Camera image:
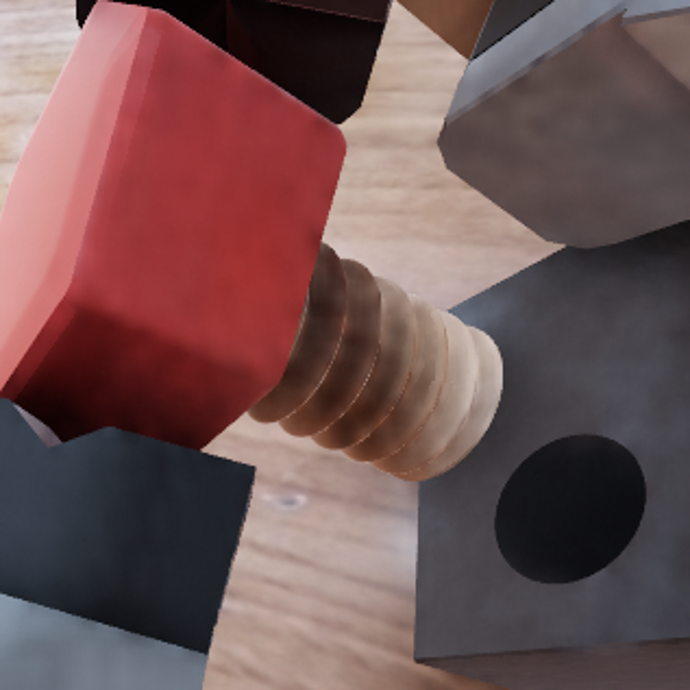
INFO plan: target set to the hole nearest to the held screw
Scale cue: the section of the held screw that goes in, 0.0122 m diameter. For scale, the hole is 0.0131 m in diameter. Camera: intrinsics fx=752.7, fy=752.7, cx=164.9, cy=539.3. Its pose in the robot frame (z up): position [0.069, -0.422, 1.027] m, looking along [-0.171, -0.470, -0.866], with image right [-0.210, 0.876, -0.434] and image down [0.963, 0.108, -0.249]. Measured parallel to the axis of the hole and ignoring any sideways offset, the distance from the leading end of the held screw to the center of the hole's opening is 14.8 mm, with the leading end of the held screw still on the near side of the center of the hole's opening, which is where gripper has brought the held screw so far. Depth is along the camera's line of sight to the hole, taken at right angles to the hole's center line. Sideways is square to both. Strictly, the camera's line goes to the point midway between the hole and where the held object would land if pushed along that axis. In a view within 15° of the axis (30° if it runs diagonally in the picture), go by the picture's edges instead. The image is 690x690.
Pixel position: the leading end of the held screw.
(441, 408)

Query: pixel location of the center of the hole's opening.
(563, 508)

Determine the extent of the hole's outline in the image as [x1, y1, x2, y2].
[494, 434, 645, 584]

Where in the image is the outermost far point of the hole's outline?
(508, 479)

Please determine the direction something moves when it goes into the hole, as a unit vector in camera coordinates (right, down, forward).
[0.84, 0.27, 0.47]

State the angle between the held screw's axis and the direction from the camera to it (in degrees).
47°

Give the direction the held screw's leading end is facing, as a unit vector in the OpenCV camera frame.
[0.85, 0.25, 0.46]

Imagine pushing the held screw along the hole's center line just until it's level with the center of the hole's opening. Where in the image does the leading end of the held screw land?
(556, 468)

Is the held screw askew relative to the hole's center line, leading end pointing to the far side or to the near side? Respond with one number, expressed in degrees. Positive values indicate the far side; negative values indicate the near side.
0

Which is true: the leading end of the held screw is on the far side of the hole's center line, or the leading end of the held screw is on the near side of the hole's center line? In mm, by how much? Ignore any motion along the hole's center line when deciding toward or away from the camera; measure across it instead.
far side, 2.8 mm

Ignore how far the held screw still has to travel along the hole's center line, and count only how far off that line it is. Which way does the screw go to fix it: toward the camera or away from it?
Toward the camera, 2.8 mm.

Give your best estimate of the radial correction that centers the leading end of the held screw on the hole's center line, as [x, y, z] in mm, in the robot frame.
[3.7, 0.9, 0.6]

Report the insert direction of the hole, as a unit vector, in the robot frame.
[0.00, 0.55, -0.84]

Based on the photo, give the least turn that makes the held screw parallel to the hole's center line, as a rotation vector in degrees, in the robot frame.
[-1, -1, -1]

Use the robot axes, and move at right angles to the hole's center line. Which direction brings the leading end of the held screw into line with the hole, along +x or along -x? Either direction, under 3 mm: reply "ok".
+x

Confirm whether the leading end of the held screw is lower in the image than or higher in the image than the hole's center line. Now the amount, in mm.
higher, 2.6 mm

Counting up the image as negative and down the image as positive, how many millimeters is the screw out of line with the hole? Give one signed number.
-2.6 mm

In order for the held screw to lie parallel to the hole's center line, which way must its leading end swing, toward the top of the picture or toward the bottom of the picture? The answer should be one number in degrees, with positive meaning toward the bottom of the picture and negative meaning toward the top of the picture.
2

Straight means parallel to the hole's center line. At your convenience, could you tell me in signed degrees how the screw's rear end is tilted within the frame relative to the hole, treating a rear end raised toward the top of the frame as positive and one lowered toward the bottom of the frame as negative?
-2°
